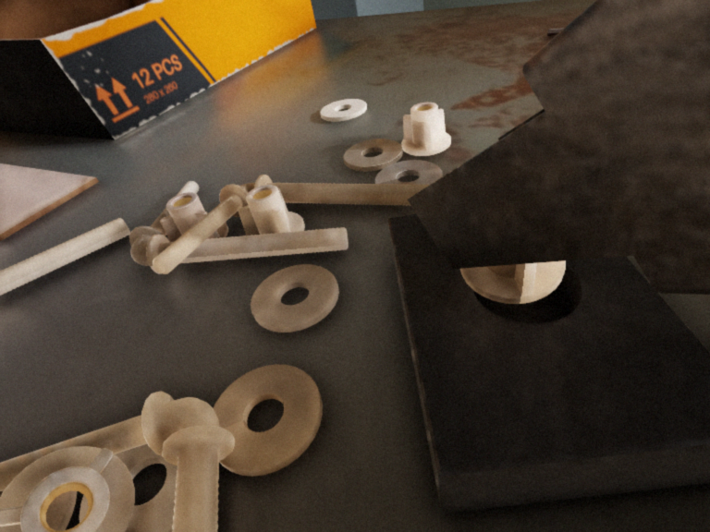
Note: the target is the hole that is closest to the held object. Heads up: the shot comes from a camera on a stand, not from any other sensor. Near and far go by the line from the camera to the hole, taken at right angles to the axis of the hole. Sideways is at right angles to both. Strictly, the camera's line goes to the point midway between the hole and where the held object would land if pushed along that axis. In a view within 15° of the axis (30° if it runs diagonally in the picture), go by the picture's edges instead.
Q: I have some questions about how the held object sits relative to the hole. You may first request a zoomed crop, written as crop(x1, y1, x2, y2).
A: crop(380, 160, 610, 390)
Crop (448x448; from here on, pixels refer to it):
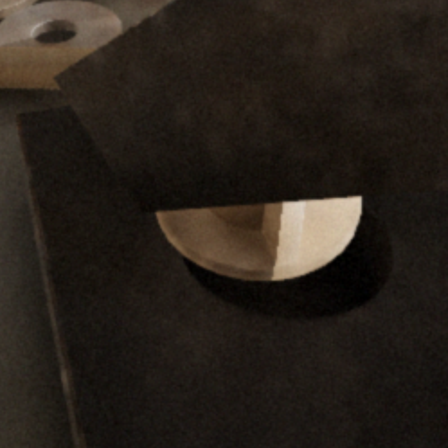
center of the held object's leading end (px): [253, 203]
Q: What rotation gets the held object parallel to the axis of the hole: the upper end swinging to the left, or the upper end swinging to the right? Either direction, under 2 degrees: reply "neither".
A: neither
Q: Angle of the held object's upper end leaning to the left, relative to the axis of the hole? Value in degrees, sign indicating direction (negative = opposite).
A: -1
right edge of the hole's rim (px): [394, 256]
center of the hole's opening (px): [282, 243]
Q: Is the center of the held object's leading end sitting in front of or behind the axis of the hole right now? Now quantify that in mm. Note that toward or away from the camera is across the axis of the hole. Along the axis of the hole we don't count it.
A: 2 mm behind
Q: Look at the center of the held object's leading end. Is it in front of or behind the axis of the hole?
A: behind
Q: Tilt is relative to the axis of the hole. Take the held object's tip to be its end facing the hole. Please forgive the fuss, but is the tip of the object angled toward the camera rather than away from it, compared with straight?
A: No
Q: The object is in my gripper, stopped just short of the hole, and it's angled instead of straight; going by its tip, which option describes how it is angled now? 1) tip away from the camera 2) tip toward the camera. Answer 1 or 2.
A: 1
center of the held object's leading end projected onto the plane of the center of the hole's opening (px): [250, 227]
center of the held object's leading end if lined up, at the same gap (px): [285, 219]
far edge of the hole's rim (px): [288, 180]
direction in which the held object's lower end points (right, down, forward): [0.21, 0.63, 0.75]
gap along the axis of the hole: 4 mm
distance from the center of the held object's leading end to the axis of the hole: 5 mm
